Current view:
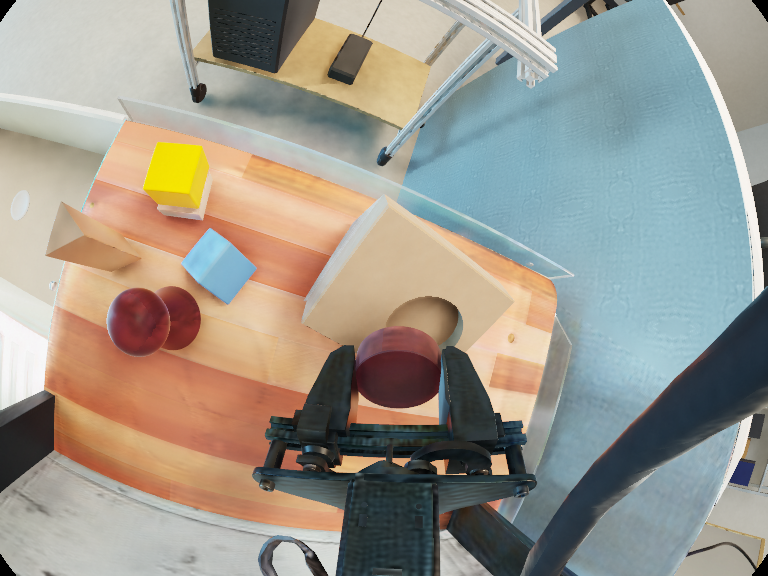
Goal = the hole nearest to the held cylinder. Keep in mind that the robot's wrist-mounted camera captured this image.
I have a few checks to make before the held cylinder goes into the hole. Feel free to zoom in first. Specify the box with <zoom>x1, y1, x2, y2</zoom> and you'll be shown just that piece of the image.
<zoom>280, 190, 550, 460</zoom>
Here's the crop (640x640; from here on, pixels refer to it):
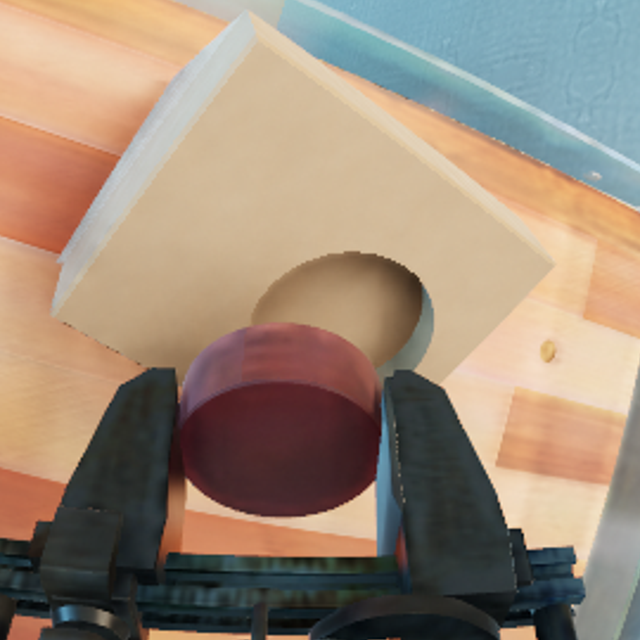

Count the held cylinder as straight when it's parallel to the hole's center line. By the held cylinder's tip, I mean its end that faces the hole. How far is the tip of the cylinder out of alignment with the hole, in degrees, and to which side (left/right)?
7.8 degrees, right

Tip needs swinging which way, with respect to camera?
Away from the camera.

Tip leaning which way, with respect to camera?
Toward the camera.

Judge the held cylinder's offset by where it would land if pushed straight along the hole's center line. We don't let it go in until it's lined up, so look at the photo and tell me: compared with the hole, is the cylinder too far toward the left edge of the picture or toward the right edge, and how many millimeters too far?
Toward the left edge, 15 mm

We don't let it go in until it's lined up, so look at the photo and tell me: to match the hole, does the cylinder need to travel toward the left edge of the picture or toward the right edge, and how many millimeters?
Toward the right edge, 15 mm

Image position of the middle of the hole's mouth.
[342, 335]

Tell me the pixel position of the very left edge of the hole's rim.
[249, 357]

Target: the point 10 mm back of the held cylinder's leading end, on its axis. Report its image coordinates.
[281, 432]

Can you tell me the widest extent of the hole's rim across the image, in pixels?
191

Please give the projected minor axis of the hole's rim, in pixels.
151

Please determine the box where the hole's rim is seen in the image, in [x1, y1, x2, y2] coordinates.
[247, 252, 434, 408]

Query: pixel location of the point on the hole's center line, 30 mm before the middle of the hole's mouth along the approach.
[368, 425]

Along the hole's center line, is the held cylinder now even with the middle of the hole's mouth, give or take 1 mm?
no

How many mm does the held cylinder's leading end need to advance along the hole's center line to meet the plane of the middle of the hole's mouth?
17 mm

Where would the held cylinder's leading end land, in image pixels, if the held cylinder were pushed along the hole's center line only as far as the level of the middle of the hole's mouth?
[274, 348]
